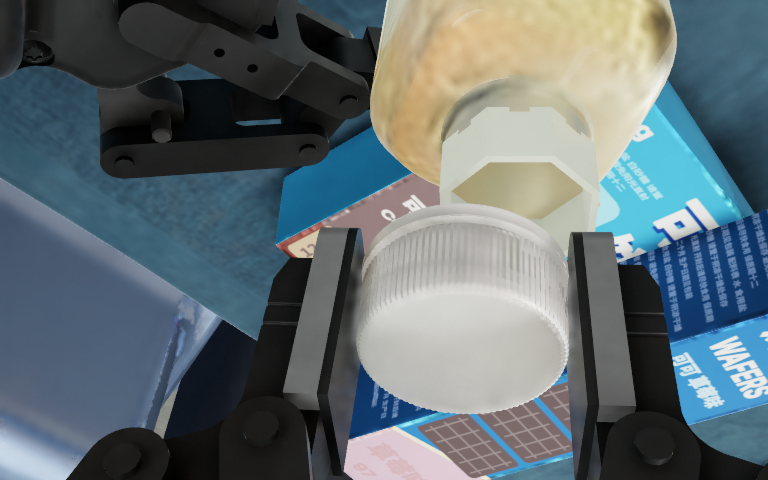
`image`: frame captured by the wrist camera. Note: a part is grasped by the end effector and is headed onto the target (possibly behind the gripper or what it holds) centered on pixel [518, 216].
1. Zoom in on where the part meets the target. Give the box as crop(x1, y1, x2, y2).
crop(260, 30, 710, 480)
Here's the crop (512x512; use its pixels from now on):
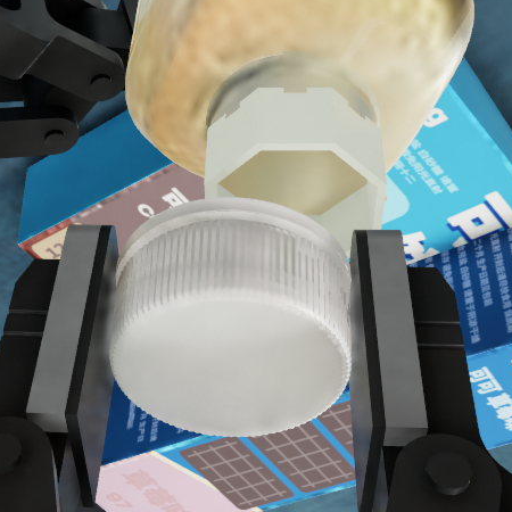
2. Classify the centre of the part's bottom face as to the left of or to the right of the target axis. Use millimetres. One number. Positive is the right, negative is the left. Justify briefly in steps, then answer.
Leading end at (232, 281), target at (294, 211)
Gap along the axis ≈ 14.2 mm
Pushed straight on, it lands at (234, 218)
Its miss has a component of 60.4 px to the left
Scale that way ≈ 6.07 px/mm
Offset = 60.4 / 6.07 = 10.0 mm
Final answer: -10.0
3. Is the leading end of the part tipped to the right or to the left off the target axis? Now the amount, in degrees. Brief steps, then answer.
Leading end at (232, 281)
10 mm back along its center line: (230, 330)
If it were straight, that would be at (230, 329)
The difference has a component of 0.2 px to the left
At about 6.66 px/mm, that's 0.2 / 6.66 = 0.0 mm
Its rear end leans asin(0.0 / 10) = 0° that way
Final answer: 0°
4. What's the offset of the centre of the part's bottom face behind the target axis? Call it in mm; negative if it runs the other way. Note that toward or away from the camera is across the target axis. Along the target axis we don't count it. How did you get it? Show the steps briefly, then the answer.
Leading end at (232, 281), target at (294, 211)
Gap along the axis ≈ 14.2 mm
Pushed straight on, it lands at (234, 218)
Its miss has a component of 7.1 px away from the viewer
Scale that way ≈ 4.38 px/mm
Offset = 7.1 / 4.38 = 1.6 mm
Final answer: 1.6
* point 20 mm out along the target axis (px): (297, 302)
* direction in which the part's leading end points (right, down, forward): [0.09, -0.71, 0.69]
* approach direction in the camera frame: [0.09, -0.70, 0.70]
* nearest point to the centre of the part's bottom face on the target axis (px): (296, 274)
